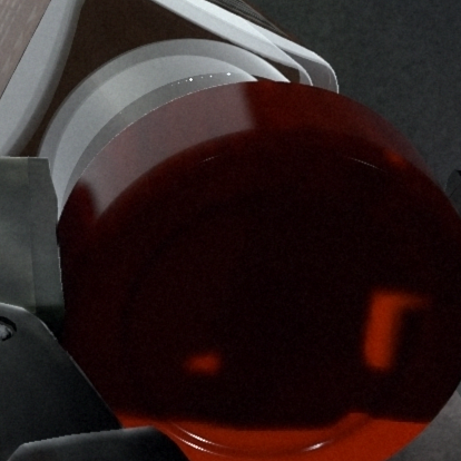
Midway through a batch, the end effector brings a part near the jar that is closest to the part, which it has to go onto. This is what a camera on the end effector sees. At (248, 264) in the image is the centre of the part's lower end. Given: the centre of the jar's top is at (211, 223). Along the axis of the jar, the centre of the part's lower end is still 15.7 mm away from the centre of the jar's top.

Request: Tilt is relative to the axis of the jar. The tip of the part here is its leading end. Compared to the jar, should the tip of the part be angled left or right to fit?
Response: Left.
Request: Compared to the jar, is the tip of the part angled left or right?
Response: Right.
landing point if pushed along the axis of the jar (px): (206, 210)
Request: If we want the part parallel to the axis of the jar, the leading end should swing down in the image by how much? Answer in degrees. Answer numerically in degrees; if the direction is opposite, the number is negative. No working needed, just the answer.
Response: 4
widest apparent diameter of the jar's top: 314 px
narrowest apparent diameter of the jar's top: 277 px
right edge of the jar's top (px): (361, 214)
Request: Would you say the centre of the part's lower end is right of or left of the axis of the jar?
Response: left
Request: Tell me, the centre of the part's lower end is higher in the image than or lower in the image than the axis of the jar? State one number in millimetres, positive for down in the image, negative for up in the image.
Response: -1.7
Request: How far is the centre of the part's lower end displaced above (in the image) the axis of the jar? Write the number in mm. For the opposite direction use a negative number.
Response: 1.7
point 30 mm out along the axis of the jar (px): (299, 336)
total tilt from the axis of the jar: 9 deg
